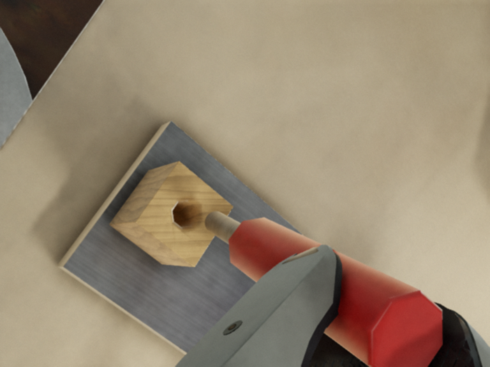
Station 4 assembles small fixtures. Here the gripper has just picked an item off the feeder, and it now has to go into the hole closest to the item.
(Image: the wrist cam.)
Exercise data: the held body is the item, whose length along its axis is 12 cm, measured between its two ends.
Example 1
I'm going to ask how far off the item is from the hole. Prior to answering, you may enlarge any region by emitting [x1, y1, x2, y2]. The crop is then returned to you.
[160, 170, 300, 310]
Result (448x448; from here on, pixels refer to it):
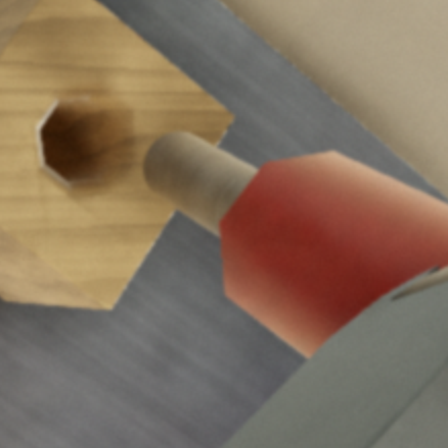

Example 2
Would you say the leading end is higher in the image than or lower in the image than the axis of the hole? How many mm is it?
lower, 4 mm

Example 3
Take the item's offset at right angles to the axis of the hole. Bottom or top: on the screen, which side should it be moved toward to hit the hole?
top

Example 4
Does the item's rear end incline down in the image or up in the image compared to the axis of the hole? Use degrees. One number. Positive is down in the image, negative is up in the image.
12.2

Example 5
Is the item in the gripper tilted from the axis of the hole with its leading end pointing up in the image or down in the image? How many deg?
up, 12.2 degrees

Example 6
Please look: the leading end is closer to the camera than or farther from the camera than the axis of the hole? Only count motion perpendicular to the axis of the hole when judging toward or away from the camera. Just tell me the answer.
farther

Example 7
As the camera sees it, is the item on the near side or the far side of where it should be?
the far side

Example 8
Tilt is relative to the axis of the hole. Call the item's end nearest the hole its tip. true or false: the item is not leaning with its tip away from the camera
false

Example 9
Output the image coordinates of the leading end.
(175, 165)

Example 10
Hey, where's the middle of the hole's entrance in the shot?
(85, 140)

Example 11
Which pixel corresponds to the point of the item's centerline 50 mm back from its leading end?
(342, 265)

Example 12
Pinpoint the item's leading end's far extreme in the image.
(208, 163)

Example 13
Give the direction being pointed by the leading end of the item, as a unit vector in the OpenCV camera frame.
[-0.37, -0.13, 0.92]

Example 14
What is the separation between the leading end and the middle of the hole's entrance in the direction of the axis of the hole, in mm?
8 mm

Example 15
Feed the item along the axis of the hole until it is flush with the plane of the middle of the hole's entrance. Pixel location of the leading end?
(145, 167)
